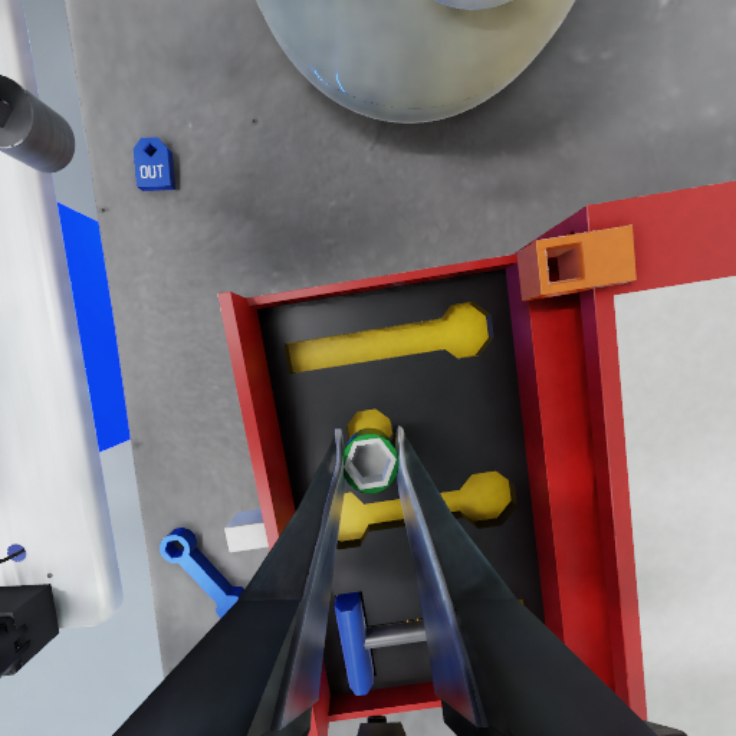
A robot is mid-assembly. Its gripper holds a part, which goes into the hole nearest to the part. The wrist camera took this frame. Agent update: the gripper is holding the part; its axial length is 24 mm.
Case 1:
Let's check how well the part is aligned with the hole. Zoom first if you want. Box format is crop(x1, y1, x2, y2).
crop(330, 370, 480, 520)
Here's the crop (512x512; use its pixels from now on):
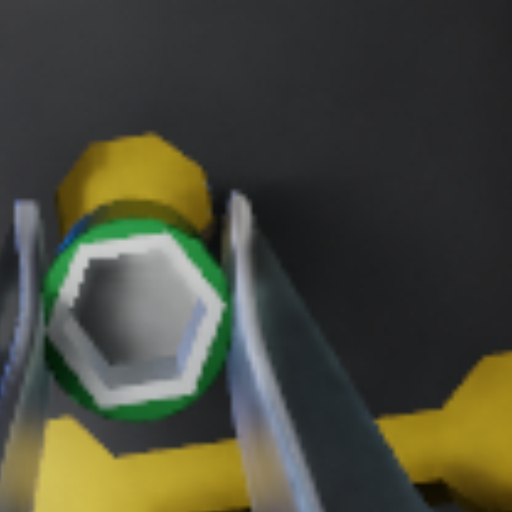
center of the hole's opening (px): (133, 212)
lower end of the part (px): (134, 277)
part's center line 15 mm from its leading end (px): (134, 301)
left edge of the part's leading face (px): (55, 278)
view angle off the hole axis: 19°
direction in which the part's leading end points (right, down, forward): [0.00, 0.14, 0.99]
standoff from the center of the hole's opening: 16.2 mm
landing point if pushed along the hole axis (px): (133, 235)
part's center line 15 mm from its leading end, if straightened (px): (134, 328)
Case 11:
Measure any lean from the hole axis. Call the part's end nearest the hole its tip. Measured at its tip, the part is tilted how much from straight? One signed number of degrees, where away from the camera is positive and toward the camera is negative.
+13°
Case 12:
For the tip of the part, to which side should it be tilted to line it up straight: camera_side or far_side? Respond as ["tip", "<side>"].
["tip", "camera_side"]
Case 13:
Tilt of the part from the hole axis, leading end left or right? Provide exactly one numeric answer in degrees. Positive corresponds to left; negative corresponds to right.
0
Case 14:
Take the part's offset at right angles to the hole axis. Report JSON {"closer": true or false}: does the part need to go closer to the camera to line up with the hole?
{"closer": true}
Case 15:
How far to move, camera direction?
3.7 mm toward the camera.
